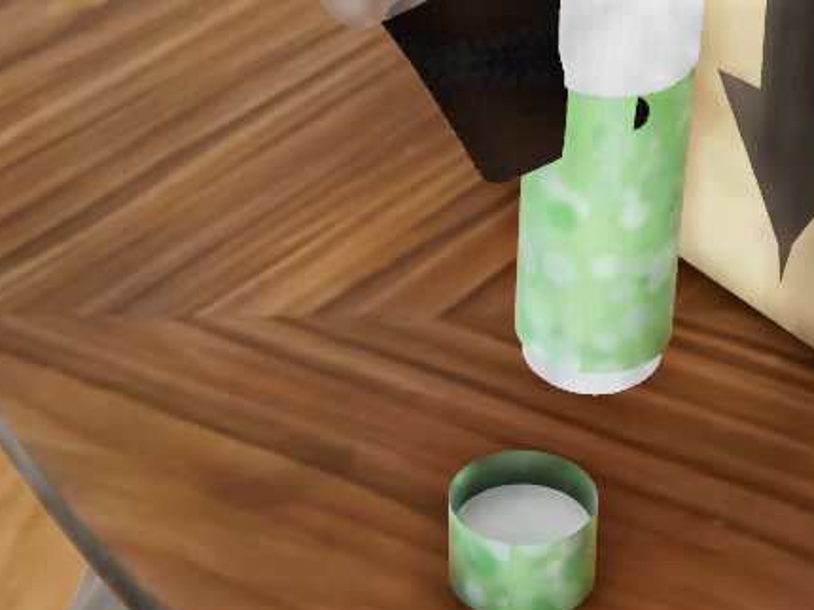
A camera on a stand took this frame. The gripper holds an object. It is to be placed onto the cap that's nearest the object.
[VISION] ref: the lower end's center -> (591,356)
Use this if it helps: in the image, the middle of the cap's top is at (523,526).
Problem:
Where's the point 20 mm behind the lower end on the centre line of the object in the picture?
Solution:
(598,218)
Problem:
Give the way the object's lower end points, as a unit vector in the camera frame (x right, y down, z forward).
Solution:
[-0.02, 0.76, 0.65]
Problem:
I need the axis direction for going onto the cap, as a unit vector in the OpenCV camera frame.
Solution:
[-0.01, 0.77, 0.64]
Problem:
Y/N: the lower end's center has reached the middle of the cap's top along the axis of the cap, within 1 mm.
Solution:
No
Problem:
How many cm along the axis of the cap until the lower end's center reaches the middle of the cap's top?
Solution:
2.7 cm
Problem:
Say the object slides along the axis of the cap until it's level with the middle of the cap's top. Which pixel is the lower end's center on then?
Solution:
(584,526)
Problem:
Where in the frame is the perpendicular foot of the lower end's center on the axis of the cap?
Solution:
(527,356)
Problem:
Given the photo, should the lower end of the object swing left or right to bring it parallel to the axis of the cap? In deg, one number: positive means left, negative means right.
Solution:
-1
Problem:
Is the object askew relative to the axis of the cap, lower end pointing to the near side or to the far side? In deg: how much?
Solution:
1 degree to the far side
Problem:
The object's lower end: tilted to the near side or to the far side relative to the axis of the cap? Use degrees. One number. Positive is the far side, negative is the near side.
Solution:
+1
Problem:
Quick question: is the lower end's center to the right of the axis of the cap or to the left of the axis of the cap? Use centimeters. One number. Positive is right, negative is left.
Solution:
+0.8
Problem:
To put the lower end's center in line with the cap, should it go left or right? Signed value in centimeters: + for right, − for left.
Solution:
-0.8
